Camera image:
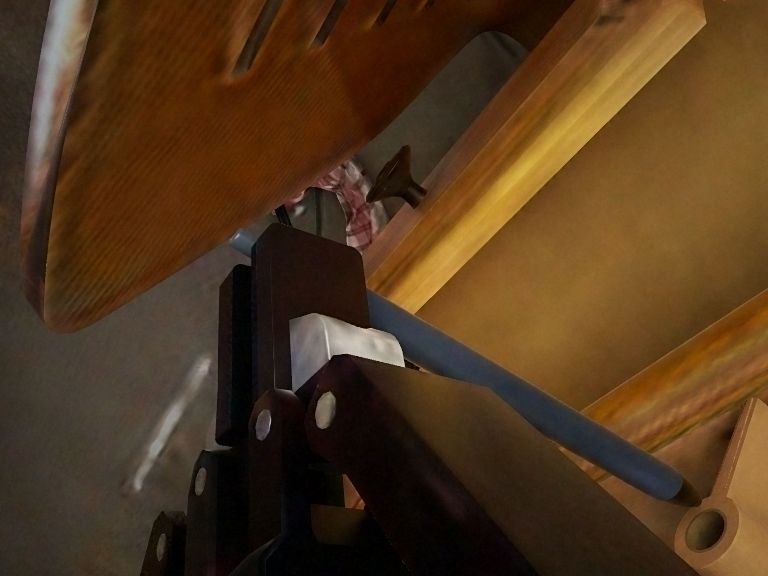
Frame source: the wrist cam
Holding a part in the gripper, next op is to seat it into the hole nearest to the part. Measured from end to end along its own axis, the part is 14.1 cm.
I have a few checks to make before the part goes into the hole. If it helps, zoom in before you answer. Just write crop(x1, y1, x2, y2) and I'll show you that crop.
crop(590, 406, 760, 576)
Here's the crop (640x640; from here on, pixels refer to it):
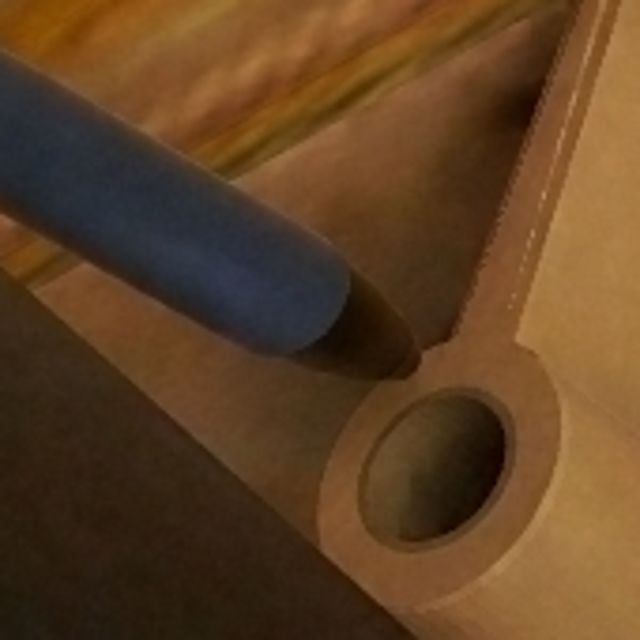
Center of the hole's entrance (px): (434, 468)
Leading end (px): (404, 361)
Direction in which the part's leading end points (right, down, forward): [0.81, 0.48, 0.34]
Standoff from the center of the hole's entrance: 3.1 mm

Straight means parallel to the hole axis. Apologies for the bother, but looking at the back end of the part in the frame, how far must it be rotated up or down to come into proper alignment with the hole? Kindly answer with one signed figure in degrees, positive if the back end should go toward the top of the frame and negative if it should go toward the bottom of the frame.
+6°

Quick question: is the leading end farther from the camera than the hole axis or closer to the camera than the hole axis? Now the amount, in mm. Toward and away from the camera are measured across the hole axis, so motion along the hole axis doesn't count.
Farther, 5.0 mm

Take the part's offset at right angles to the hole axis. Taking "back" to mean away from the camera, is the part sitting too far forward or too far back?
too far back

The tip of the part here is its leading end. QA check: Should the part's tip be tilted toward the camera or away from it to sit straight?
The tip should be tilted 12° toward the camera.

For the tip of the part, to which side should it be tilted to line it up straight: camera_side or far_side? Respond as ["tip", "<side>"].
["tip", "camera_side"]
